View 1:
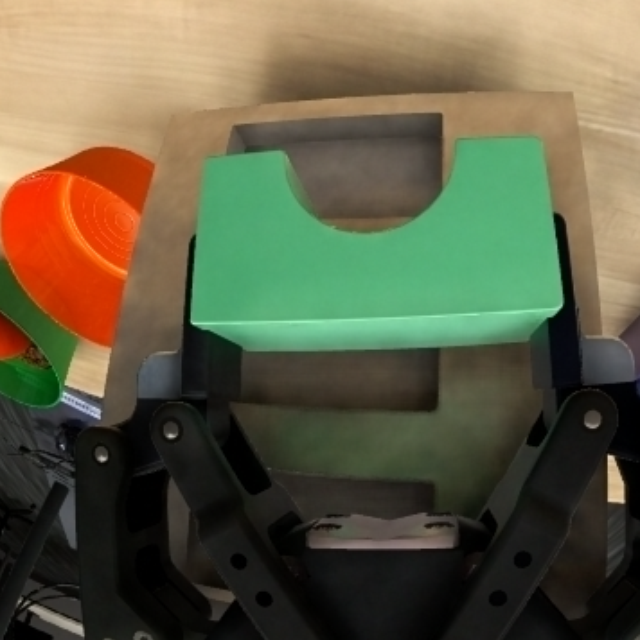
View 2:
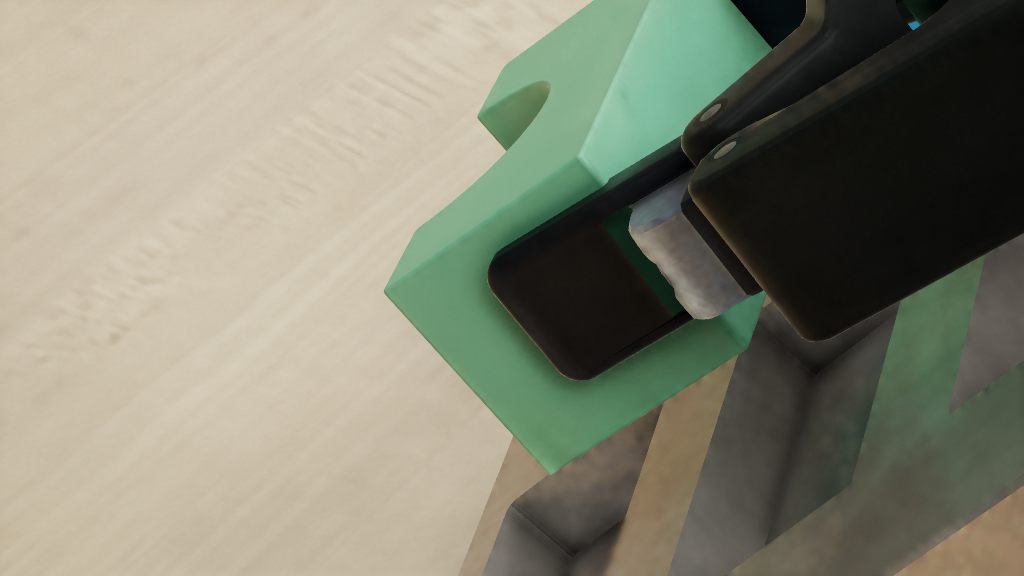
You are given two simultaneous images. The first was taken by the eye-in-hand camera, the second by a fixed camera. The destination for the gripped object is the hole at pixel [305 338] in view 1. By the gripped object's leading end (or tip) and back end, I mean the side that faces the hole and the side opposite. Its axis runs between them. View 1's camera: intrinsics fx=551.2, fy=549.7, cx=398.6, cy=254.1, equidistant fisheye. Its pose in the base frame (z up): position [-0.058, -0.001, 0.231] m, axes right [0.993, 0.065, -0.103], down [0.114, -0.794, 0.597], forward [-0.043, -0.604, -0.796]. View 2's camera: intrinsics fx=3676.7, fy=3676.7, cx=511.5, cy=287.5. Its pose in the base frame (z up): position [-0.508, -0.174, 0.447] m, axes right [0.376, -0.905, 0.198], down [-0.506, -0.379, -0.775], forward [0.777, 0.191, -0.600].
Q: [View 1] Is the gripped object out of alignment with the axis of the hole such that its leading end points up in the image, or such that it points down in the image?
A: up
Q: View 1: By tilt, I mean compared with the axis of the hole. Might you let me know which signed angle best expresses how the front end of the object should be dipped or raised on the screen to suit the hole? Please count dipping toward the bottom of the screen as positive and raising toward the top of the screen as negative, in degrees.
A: +6°
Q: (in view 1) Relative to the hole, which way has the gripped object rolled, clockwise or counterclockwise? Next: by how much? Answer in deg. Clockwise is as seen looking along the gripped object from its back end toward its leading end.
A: counterclockwise, 4°
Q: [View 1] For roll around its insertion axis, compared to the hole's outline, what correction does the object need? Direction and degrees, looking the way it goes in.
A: Clockwise 4°
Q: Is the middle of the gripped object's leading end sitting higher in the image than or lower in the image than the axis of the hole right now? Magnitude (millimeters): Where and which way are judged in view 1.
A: higher, 12 mm
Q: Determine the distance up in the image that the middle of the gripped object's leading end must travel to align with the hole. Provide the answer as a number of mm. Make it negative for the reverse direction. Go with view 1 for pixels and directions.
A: -12
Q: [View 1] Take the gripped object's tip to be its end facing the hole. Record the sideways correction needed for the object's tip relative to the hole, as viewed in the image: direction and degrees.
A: Right, 3°
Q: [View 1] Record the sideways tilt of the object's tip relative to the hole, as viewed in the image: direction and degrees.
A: Left, 3°
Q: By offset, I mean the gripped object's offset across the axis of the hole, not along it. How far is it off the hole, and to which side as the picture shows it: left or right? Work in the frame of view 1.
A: 25 mm to the right
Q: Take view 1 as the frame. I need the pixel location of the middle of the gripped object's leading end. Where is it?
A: (385, 277)
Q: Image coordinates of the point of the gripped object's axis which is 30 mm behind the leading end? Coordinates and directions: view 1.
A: (371, 238)
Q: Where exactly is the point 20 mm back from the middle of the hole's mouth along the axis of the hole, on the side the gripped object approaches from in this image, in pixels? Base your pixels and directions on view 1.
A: (283, 317)
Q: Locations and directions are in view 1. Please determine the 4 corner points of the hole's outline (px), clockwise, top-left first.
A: (199, 272), (441, 272), (437, 413), (179, 397)
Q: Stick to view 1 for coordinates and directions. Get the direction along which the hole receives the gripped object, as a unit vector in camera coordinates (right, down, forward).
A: [0.13, 0.40, 0.91]
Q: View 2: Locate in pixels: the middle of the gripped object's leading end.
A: (699, 289)
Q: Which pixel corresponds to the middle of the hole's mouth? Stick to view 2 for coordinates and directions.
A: (797, 394)
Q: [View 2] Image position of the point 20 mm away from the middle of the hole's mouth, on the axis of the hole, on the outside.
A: (697, 305)
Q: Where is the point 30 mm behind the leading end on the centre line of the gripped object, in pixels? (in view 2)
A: (570, 144)
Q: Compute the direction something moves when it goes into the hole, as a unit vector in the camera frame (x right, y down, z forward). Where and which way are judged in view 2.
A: [0.73, 0.64, 0.23]
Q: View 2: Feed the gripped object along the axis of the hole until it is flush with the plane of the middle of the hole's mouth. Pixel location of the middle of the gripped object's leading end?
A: (763, 346)
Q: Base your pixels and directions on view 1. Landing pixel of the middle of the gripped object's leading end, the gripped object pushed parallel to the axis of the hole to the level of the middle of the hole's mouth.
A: (392, 294)
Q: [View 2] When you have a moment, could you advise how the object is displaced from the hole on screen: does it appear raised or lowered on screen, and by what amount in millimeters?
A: Raised, 2 mm
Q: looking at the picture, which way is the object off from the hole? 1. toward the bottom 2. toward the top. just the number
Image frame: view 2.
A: 2
